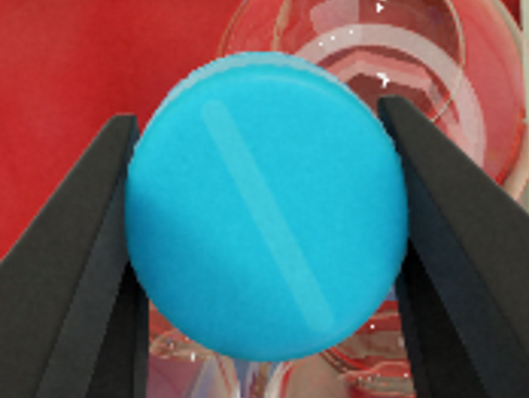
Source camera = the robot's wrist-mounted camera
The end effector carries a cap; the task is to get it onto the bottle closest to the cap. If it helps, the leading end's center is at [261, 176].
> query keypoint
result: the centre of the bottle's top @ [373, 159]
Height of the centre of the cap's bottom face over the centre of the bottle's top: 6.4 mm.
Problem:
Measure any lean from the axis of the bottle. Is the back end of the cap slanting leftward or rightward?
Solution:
It slants rightward.
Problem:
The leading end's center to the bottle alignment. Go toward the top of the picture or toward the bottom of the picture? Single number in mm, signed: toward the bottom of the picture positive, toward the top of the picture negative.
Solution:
-1
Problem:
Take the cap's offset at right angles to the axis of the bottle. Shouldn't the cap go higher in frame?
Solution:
Yes
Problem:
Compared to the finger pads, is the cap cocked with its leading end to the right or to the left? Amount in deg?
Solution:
0°
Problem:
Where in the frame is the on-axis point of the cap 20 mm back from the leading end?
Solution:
[266, 212]
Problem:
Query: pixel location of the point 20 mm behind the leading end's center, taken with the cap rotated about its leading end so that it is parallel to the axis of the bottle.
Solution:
[239, 219]
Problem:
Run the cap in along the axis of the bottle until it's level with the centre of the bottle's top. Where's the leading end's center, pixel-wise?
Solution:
[266, 165]
